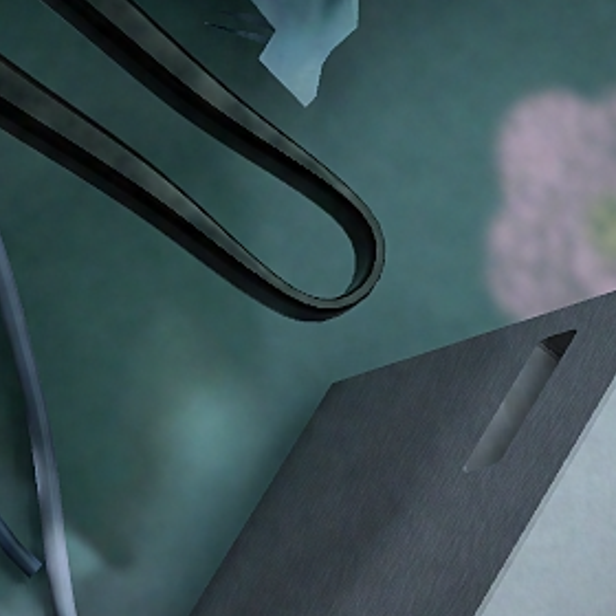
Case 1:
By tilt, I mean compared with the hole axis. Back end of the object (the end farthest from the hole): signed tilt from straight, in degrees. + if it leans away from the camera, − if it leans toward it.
6.5°
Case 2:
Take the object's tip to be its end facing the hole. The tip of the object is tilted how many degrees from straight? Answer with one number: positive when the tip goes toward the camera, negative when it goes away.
+6.5°
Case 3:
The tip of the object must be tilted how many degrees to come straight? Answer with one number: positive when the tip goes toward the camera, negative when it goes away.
-6.5°
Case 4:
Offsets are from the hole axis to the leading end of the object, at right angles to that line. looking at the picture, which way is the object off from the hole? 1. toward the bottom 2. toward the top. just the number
1
